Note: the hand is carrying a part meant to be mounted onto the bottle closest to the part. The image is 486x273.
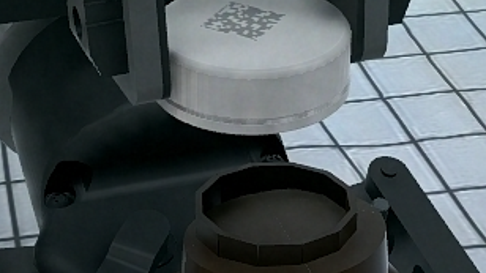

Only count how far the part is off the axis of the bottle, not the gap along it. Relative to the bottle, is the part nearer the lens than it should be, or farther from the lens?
Farther
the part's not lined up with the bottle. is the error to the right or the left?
to the left
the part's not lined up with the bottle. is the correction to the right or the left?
to the right
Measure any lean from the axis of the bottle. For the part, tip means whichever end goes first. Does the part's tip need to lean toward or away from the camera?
It needs to lean toward the camera.
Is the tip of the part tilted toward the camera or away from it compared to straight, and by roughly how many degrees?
Away from the camera, 4°
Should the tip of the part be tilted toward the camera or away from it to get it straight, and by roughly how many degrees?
Toward the camera, 4°
